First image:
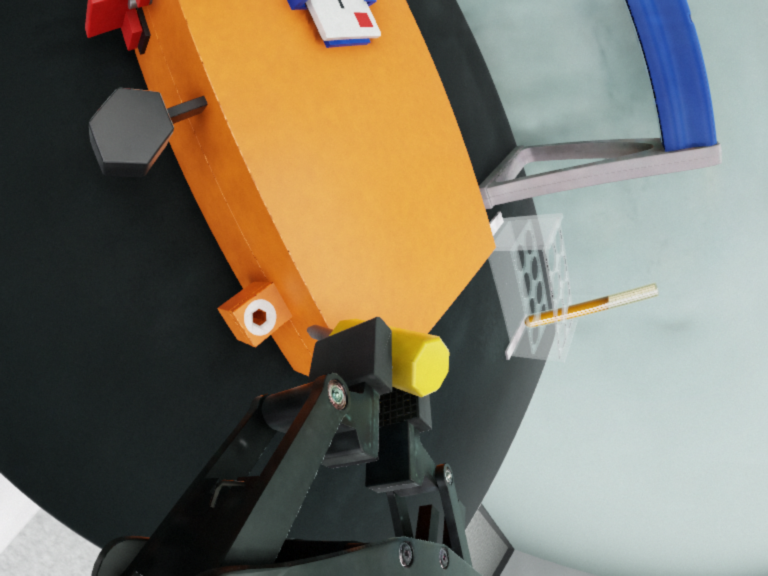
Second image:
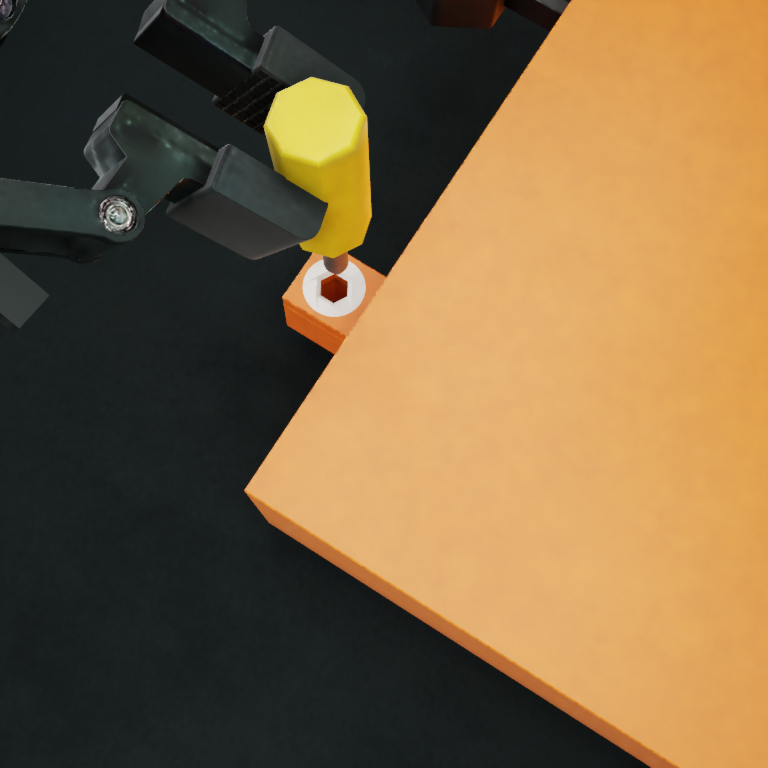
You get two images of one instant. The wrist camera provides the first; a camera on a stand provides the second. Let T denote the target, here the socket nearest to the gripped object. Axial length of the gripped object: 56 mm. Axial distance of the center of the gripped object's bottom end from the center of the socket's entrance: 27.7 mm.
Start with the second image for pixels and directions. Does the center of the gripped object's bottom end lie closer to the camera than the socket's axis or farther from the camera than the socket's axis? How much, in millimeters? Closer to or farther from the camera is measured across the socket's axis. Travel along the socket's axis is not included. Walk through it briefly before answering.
The second image: leading end at (337, 269), socket at (334, 286)
The first image: leading end at (309, 329), socket at (260, 317)
Let g be the gap along the axis, d the offset away from the second image's camera, and s the offset to the right in the second image
s ≈ 0.7 mm
In the second image it looks 3.5 mm out along the axis: 0.35 g + 0.94 d = 3.5
In the first image it looks 18.0 mm out along the axis: 0.43 g - 0.89 d + 0.16 s = 18.0
Solving: g = 27.8 mm, d = -6.6 mm
So: Closer, 6.6 mm

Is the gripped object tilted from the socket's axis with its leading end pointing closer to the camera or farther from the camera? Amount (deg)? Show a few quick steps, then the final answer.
If it were straight, the gripped object would be seen about 22° from end-on
It's seen about 23° from end-on
Its rear end leans 23 - 22 = 1° farther from the camera, so its leading end points closer to the camera
So: Closer, 1°

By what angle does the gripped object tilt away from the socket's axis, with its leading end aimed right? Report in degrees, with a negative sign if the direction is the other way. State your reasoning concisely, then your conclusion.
Leading end at (337, 269)
50 mm back along its center line: (318, 140)
If it were straight, that would be at (338, 146)
The difference has a component of 20.1 px left
At about 6.64 px/mm, that's 20.1 / 6.64 = 3.0 mm
Its rear end leans asin(3.0 / 50) = 3° that way, so its leading end points right
So: 3
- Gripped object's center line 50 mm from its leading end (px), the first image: (414, 362)
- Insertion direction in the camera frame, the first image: [-0.72, -0.02, 0.70]
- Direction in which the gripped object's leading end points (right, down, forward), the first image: [-0.68, -0.07, 0.73]
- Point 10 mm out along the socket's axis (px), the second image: (334, 271)
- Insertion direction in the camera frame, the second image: [-0.05, 0.25, 0.97]
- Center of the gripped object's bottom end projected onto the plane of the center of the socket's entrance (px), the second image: (337, 313)
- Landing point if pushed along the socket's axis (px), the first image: (273, 321)

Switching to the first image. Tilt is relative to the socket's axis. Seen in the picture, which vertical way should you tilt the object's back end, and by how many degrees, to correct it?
Up, 3°

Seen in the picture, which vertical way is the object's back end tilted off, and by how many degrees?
Down, 3°
